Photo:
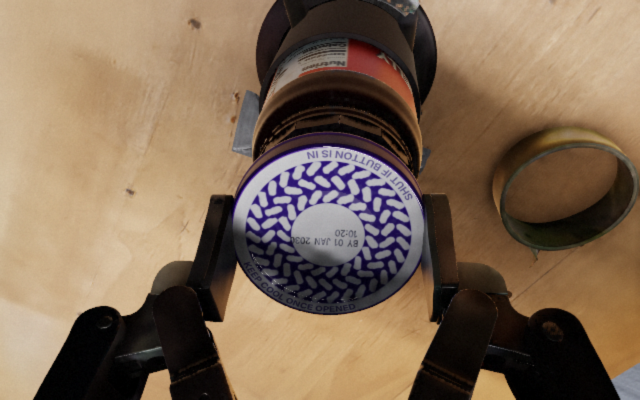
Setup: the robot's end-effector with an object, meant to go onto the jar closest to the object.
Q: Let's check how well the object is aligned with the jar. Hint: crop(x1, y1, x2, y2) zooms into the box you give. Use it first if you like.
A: crop(200, 50, 470, 320)
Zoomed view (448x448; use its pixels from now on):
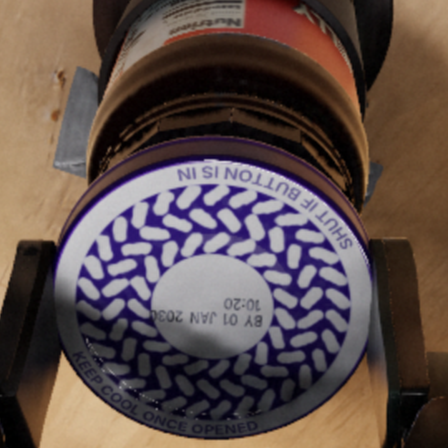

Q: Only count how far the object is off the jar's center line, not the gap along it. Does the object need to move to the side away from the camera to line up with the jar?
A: Yes

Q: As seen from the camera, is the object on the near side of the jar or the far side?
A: near

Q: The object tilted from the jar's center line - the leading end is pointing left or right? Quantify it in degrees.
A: 1 deg left

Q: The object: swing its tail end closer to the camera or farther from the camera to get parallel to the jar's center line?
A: Farther

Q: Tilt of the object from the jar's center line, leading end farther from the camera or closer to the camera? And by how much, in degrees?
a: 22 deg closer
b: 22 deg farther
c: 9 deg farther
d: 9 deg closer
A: c
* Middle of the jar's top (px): (220, 240)
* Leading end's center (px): (213, 287)
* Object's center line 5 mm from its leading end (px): (212, 300)
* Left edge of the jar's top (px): (89, 228)
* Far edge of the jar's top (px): (211, 338)
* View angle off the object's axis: 29 deg

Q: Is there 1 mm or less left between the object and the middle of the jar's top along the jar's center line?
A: No
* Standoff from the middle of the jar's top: 18.3 mm
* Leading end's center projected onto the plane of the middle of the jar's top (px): (217, 236)
